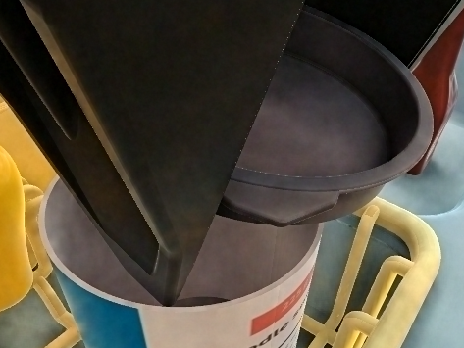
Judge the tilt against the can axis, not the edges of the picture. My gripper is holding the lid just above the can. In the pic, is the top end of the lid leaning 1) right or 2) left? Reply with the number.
1

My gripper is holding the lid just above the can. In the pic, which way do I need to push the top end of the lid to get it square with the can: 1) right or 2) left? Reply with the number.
2

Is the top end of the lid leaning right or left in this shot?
Right.

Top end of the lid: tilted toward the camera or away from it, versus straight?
Toward

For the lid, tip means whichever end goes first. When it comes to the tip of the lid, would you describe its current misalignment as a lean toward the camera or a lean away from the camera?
Away

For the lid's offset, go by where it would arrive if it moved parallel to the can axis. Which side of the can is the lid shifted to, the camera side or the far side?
The far side, 4 mm.

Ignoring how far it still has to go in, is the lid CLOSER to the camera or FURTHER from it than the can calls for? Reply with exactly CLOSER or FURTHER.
FURTHER

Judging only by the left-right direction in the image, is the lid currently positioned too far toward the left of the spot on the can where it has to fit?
No

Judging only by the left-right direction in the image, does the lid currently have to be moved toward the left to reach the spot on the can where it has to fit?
Yes
